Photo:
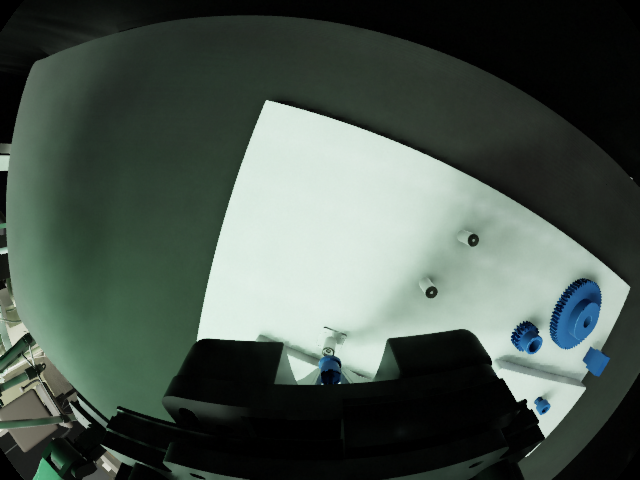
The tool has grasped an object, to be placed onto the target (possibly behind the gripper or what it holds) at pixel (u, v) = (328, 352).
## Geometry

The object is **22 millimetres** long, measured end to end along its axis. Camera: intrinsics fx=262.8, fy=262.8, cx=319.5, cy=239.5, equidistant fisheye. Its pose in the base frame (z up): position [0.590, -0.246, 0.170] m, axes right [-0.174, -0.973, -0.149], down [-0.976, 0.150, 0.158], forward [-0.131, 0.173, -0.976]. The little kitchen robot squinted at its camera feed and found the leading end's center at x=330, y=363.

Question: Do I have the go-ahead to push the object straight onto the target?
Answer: Not yet. Swing the object's tail end 8° left, pivoting on its leading end. Shift the object 2.8 mm left and 3.5 mm toward the camera. Then push it straight on.
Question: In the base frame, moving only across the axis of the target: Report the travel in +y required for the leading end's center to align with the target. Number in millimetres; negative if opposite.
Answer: 1.5
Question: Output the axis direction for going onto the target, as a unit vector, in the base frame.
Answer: [0.00, 0.00, -1.00]
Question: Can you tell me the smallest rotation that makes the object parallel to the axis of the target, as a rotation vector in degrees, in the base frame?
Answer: [-7, 2, 0]
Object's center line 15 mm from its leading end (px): x=330, y=378
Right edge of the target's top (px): x=334, y=354
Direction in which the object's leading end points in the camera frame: [0.02, -0.18, 0.98]
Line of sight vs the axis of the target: 34°
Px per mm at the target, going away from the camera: 1.2
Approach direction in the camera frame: [0.15, -0.16, 0.98]
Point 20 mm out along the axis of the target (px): x=323, y=370
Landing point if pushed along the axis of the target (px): x=331, y=357
